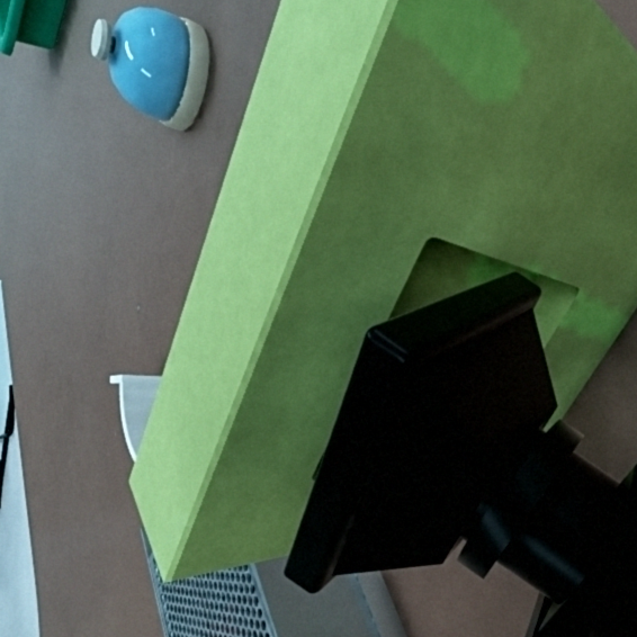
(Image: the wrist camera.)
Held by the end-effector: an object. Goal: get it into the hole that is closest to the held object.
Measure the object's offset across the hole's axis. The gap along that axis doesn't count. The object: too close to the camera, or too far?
Too close

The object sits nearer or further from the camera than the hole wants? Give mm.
Nearer, 18.3 mm.

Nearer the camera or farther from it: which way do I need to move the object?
Farther from it.

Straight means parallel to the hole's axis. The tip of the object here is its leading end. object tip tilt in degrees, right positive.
-15

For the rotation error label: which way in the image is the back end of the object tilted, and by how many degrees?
Right, 15°

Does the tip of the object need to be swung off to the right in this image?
Yes.

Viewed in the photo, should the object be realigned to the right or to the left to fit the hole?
Right

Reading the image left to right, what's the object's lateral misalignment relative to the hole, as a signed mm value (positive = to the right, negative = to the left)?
-12.1 mm

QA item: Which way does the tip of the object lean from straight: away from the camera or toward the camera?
The tip leans 21° toward the camera.

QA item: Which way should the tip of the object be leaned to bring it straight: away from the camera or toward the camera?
The tip should be leaned 21° away from the camera.

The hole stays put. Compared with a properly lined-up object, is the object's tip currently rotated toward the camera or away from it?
The tip is rotated 21° toward the camera.
